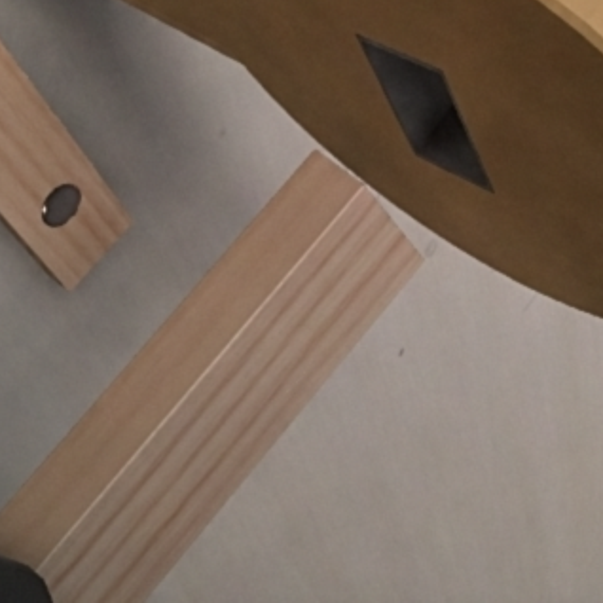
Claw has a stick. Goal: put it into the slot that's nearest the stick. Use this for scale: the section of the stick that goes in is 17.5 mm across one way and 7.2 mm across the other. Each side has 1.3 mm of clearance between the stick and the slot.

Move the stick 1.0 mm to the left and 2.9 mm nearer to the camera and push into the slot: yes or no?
No. Tilt the stick's back end 3° to the right and 8° nearer to the camera, pivoting on its leading end. Then make that move, and push it straight in.
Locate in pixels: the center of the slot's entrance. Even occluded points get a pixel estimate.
(427, 116)
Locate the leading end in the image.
(372, 205)
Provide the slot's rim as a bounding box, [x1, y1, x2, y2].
[360, 40, 490, 188]
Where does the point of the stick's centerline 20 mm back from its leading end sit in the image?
(238, 363)
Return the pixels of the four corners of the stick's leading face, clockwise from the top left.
(315, 146), (366, 184), (426, 260), (377, 223)
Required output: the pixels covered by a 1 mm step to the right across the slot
10.1
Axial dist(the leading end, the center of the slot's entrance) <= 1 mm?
No
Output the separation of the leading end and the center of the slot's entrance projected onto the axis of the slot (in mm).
10.0
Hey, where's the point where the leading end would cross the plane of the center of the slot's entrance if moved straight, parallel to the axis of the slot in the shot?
(429, 130)
